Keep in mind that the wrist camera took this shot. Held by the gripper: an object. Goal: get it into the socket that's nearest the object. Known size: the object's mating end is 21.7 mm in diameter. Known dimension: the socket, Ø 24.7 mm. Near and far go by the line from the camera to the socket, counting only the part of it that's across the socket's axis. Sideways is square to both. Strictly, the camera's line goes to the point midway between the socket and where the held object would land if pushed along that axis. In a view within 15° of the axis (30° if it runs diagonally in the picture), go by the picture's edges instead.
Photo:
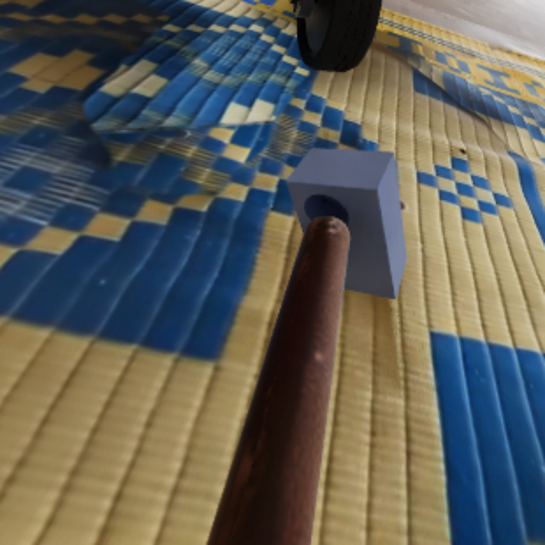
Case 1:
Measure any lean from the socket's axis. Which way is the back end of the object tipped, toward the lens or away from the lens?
Toward the lens

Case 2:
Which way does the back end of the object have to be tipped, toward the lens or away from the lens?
Away from the lens

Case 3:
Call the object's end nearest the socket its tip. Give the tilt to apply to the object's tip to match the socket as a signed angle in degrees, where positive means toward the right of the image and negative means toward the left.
+10.4°

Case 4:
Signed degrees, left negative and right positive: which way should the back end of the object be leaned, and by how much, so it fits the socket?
-10.4°

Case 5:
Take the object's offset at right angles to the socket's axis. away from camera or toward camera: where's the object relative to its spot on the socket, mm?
toward camera, 3 mm

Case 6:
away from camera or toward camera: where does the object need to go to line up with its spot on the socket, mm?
away from camera, 3 mm

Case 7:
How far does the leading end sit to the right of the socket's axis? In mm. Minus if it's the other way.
5
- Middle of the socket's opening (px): (326, 213)
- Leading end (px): (328, 232)
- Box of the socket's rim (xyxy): [304, 194, 349, 231]
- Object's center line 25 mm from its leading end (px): (319, 272)
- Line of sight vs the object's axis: 41.0 degrees
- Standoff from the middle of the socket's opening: 12 mm
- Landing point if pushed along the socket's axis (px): (337, 215)
